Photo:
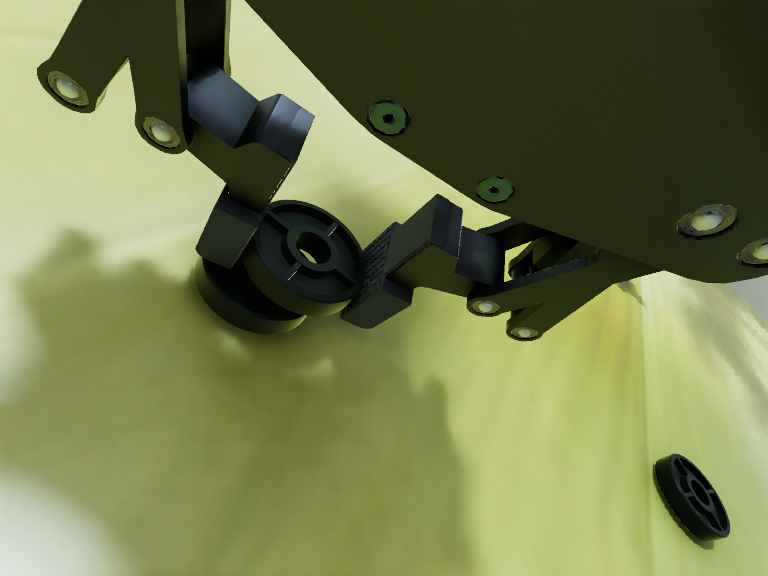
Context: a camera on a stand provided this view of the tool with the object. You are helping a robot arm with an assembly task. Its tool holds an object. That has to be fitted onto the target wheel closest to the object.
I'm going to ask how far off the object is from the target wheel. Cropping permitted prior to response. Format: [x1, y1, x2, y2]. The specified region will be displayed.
[150, 190, 410, 450]
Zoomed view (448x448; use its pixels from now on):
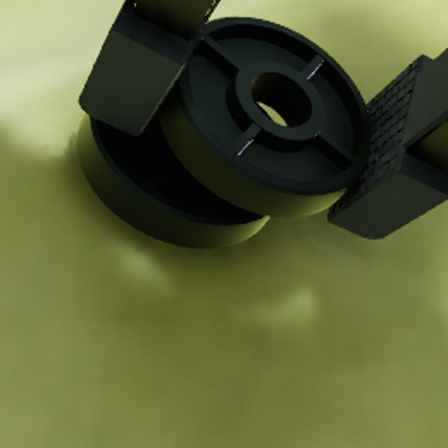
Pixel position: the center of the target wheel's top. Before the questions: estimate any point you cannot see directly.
(199, 136)
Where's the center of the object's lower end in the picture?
(260, 127)
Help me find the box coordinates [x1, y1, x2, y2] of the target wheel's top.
[92, 58, 292, 224]
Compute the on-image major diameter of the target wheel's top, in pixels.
219 px
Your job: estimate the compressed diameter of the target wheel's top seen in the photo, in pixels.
144 px
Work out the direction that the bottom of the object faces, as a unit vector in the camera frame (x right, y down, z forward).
[-0.55, 0.53, 0.64]
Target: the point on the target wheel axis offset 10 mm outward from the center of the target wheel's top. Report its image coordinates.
(232, 83)
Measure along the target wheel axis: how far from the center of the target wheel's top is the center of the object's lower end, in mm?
5.3 mm
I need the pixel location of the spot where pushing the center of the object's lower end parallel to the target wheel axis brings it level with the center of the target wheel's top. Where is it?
(242, 153)
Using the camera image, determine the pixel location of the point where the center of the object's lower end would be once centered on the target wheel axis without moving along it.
(216, 109)
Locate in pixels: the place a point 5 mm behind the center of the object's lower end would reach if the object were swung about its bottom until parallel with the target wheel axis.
(278, 101)
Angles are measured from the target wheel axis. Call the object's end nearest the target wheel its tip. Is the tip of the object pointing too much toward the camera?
No
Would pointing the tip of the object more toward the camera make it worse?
No
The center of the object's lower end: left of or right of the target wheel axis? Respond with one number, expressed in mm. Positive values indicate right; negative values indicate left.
5.7
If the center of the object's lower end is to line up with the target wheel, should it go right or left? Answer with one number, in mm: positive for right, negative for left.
-5.7
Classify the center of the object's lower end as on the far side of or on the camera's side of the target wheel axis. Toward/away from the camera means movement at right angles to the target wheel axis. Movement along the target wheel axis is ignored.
Far side
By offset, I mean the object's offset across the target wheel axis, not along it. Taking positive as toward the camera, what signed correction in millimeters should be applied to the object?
+1.7 mm
